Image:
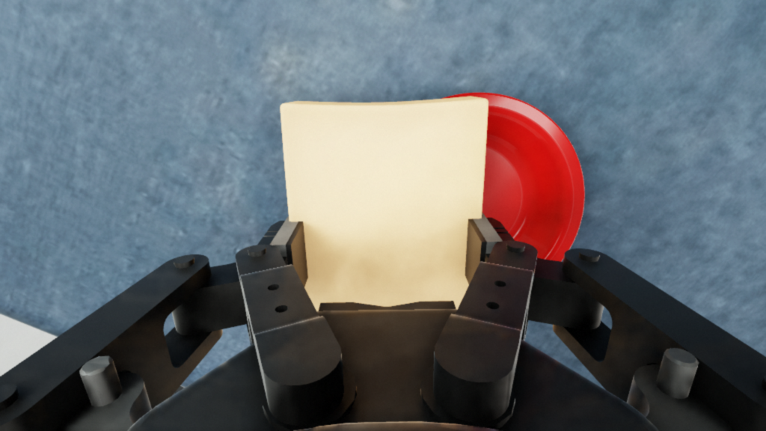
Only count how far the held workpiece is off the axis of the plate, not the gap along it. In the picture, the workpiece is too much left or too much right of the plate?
Too much left
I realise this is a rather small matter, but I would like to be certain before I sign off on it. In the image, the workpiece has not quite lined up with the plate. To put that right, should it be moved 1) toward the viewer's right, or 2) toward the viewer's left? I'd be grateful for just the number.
1
